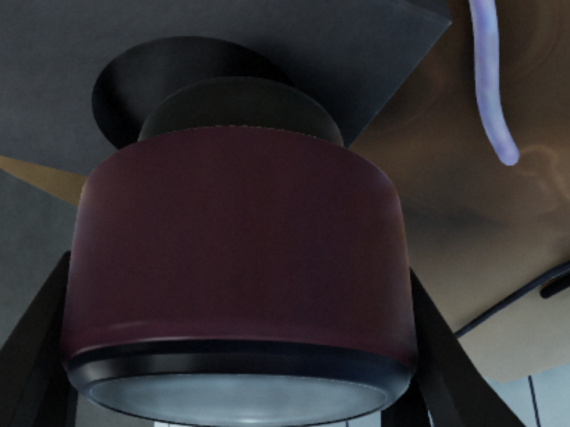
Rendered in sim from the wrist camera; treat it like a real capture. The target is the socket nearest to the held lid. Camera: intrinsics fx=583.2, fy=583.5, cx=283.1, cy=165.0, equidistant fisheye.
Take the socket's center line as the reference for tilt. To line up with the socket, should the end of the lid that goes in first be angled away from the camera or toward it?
away

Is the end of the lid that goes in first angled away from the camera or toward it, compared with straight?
toward

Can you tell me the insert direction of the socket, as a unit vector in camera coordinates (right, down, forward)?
[-0.03, -0.80, 0.60]

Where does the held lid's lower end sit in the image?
[241, 137]

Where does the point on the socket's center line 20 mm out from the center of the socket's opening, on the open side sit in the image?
[190, 184]

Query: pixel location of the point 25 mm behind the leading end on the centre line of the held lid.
[239, 228]

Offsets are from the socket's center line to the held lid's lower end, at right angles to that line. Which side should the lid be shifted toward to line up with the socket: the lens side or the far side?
the lens side

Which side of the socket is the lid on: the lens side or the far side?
the far side

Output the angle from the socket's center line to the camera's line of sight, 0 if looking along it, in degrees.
48

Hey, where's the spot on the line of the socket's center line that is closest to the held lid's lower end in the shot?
[195, 121]

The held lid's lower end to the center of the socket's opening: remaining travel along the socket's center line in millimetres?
2 mm

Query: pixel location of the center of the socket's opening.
[196, 116]

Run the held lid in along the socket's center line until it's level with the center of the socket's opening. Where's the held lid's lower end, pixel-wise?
[241, 132]

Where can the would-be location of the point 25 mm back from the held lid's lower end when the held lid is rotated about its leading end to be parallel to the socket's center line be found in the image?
[239, 225]

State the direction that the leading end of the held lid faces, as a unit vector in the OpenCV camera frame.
[-0.02, -0.82, 0.57]
